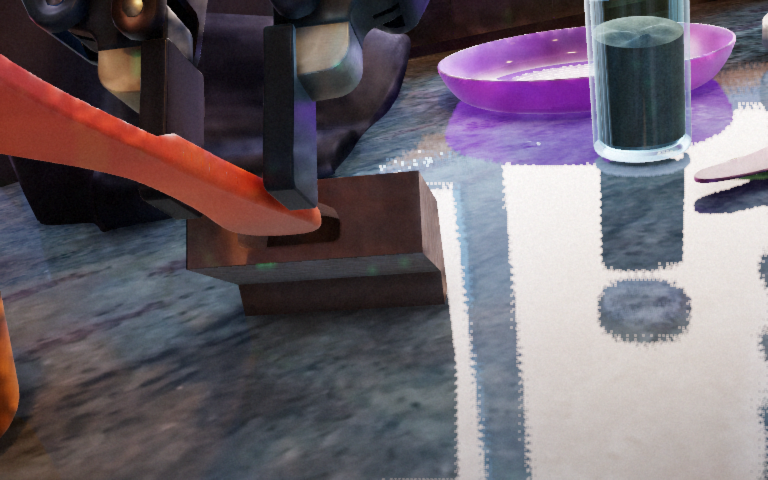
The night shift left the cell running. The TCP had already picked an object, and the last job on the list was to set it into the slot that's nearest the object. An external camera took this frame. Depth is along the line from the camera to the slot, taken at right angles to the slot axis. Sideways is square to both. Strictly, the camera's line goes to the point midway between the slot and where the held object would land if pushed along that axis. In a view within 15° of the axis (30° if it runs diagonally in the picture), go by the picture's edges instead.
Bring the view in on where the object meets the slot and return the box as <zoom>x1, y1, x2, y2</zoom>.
<zoom>190, 80, 450, 340</zoom>
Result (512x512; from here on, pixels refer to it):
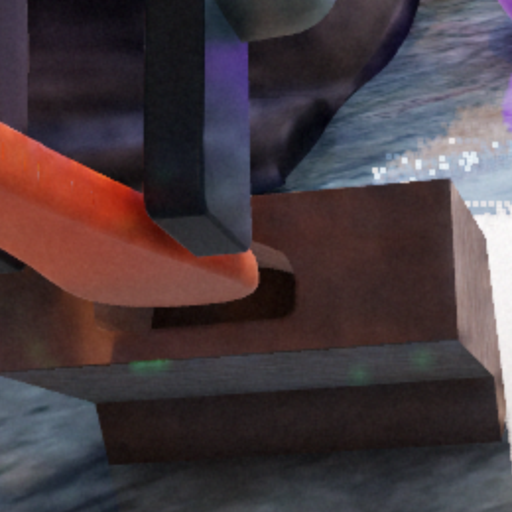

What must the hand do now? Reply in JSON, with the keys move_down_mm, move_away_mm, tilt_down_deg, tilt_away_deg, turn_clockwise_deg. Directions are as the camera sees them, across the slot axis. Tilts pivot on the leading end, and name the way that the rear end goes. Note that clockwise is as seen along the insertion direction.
{"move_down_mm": 0.4, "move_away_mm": 0.7, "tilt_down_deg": -2, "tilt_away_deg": 2, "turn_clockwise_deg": 0}

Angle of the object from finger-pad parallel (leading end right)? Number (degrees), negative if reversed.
1

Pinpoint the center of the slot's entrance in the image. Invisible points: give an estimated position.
[193, 279]

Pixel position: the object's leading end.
[196, 277]

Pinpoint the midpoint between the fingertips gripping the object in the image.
[80, 246]

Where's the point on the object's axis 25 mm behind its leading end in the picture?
[137, 250]

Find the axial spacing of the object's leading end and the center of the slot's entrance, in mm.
1.0 mm

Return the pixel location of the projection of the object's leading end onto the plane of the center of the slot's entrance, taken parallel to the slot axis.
[198, 278]

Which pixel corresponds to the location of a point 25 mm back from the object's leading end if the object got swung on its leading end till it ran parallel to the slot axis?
[135, 240]
